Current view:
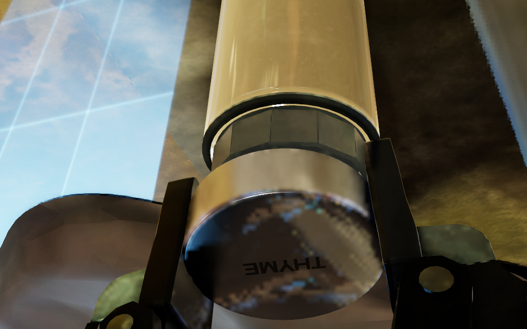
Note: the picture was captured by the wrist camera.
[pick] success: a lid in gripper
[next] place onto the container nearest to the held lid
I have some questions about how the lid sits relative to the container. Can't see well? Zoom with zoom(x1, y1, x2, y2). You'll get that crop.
zoom(100, 19, 410, 329)
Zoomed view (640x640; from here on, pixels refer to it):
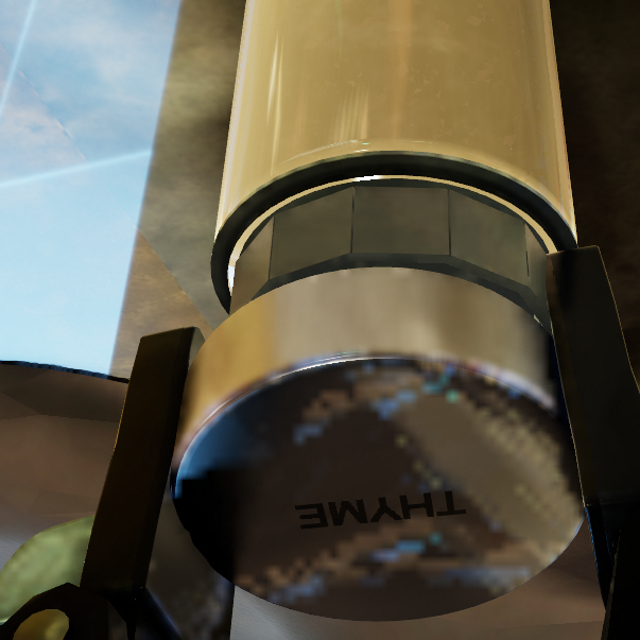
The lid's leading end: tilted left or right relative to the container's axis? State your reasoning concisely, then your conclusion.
Leading end at [377, 416]
10 mm back along its center line: [380, 487]
If it were straight, that would be at [376, 498]
The difference has a component of 3.5 px right
At about 9.51 px/mm, that's 3.5 / 9.51 = 0.4 mm
Its back end leans asin(0.4 / 10) = 2° that way, so its leading end points left
=> left
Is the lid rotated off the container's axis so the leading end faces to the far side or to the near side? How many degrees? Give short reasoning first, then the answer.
If it were straight, the lid would be seen about 60° from end-on
It's seen about 47° from end-on
Its back end leans 60 - 47 = 13° to the near side, so its leading end points to the far side
=> 13 degrees to the far side
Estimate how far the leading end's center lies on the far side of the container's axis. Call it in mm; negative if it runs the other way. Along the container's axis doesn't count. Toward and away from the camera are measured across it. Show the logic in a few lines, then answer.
Leading end at [377, 416], container at [393, 354]
Gap along the axis ≈ 6.2 mm
Pushed straight on, it lands at [378, 369]
Its miss has a component of 15.2 px to the far side
Scale that way ≈ 4.79 px/mm
Offset = 15.2 / 4.79 = 3.2 mm
=> 3.2
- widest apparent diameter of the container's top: 332 px
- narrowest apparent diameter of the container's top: 183 px
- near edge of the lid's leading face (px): [377, 265]
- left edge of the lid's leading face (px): [183, 418]
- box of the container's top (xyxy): [228, 252, 560, 435]
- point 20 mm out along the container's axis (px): [391, 519]
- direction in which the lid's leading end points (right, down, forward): [0.01, -0.65, 0.76]
